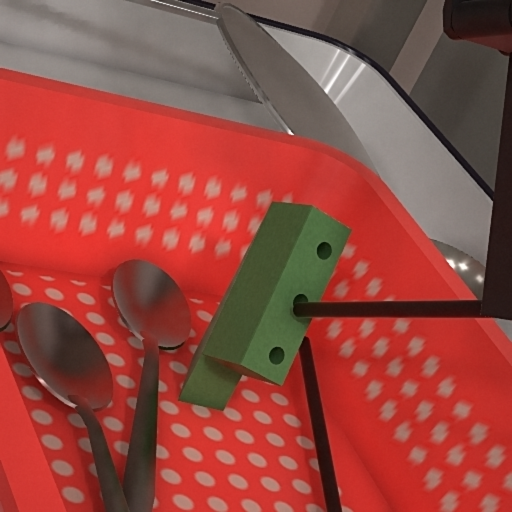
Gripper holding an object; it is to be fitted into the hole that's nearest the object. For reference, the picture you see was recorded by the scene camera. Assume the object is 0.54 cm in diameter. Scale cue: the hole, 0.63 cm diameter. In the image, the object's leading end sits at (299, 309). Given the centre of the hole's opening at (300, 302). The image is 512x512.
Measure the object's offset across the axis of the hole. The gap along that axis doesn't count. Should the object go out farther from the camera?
Yes

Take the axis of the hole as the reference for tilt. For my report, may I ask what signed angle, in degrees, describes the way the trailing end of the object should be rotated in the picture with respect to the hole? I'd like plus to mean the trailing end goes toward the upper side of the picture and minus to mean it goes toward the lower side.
-6.7°
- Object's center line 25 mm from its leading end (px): (341, 309)
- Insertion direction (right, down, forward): [-0.51, -0.08, 0.86]
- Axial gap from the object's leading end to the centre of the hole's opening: 3 mm
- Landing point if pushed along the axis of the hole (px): (294, 308)
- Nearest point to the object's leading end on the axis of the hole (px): (305, 303)
